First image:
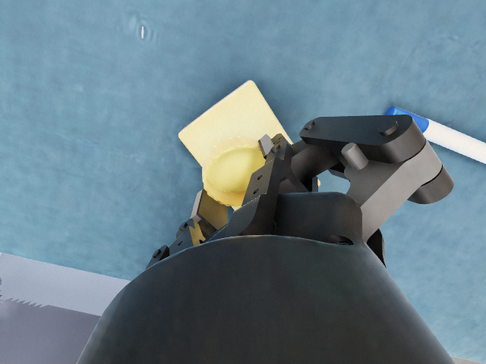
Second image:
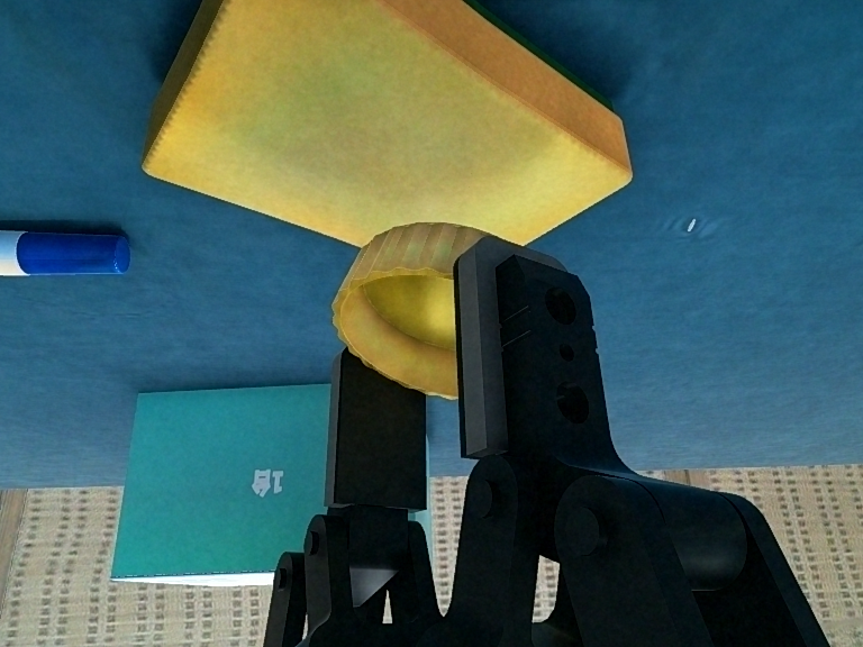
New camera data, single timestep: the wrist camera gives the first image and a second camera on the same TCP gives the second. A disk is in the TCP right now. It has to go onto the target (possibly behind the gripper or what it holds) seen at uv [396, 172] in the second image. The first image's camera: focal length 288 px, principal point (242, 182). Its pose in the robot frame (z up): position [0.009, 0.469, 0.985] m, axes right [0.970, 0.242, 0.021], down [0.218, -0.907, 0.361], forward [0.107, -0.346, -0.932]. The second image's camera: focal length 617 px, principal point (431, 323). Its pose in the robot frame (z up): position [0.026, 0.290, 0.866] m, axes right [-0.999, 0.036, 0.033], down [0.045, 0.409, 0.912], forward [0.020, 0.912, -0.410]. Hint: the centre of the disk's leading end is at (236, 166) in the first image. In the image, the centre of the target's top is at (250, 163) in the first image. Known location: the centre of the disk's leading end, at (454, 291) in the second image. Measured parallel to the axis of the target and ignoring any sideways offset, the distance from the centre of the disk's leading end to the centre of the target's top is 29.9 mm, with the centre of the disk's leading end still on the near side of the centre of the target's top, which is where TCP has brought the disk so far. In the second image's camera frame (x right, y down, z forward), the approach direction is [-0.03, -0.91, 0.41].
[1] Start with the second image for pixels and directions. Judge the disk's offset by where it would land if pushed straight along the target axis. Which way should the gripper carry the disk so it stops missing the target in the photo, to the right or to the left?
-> It should carry it to the left.
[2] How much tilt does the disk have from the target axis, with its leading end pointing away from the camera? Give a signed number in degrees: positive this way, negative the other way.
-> 11.5
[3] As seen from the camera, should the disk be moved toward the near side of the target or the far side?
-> near
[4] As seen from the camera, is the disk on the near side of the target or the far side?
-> far
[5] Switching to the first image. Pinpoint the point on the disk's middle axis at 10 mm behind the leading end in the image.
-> (239, 175)
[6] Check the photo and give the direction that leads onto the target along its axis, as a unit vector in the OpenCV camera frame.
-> [-0.02, -0.36, 0.93]
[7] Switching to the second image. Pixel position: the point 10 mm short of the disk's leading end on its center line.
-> (444, 327)
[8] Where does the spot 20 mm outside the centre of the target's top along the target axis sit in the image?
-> (397, 245)
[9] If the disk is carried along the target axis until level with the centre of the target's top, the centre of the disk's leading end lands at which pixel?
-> (448, 181)
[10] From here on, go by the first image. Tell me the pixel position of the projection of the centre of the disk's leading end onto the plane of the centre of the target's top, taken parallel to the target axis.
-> (236, 154)
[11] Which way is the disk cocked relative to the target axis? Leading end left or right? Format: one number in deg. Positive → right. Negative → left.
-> -10.2
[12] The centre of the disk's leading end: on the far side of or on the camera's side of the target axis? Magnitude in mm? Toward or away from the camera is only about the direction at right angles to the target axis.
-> Camera's side, 8.1 mm
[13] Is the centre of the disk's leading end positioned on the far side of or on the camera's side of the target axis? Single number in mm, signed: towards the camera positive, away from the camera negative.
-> 8.1
